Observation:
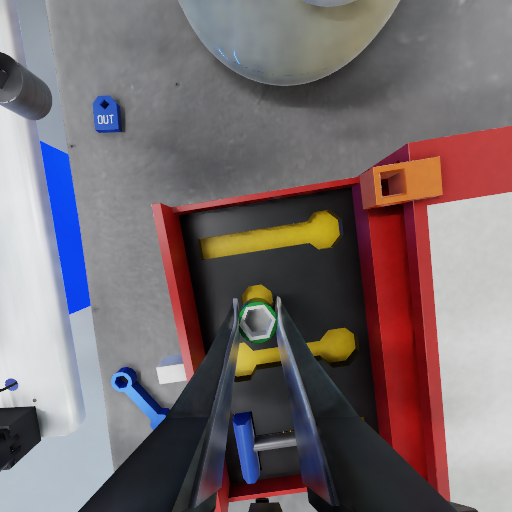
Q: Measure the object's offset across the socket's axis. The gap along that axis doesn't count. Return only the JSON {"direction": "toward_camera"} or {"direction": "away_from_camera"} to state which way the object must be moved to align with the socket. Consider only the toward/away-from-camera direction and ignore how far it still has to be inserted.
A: {"direction": "toward_camera"}
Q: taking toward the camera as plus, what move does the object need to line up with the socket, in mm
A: +4 mm
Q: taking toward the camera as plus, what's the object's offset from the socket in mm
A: -4 mm
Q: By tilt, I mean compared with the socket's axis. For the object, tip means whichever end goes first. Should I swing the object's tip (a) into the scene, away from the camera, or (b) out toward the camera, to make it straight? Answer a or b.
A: b
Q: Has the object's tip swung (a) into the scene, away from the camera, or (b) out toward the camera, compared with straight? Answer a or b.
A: a
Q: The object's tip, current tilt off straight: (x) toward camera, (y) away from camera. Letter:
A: y
